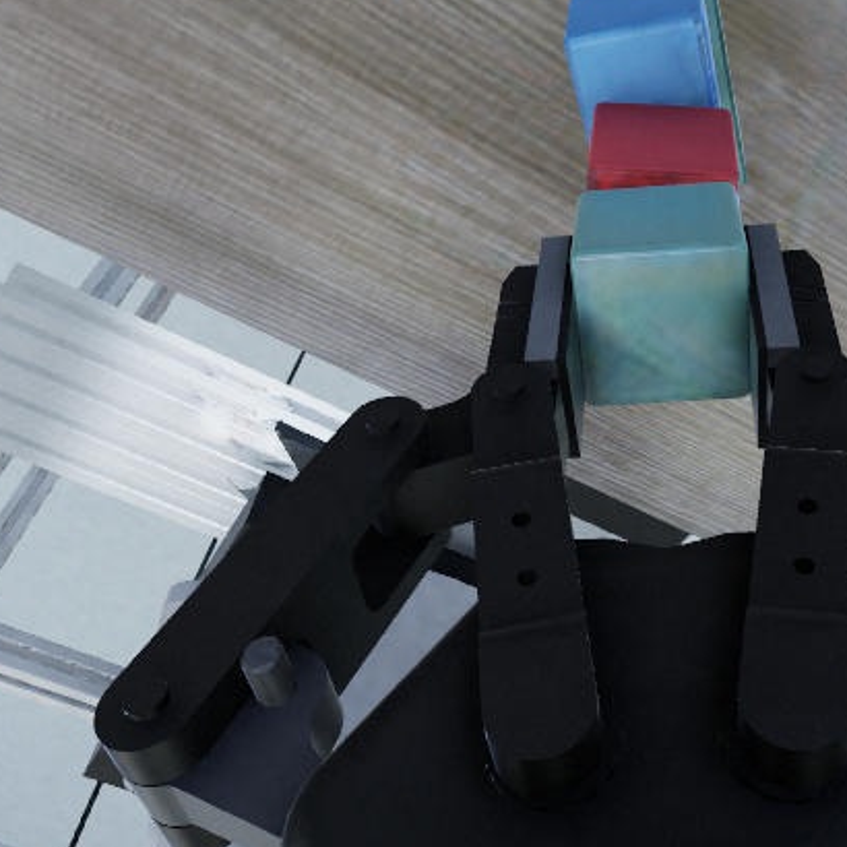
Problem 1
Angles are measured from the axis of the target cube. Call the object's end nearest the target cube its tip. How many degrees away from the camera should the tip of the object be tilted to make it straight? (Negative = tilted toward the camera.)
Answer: -8°
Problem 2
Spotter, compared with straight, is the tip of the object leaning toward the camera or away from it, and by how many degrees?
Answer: Away from the camera, 8°
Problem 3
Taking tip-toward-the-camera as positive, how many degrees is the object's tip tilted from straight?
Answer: -8 degrees
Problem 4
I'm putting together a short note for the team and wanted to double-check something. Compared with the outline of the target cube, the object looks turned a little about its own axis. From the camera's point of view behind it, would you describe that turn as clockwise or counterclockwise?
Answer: Counterclockwise
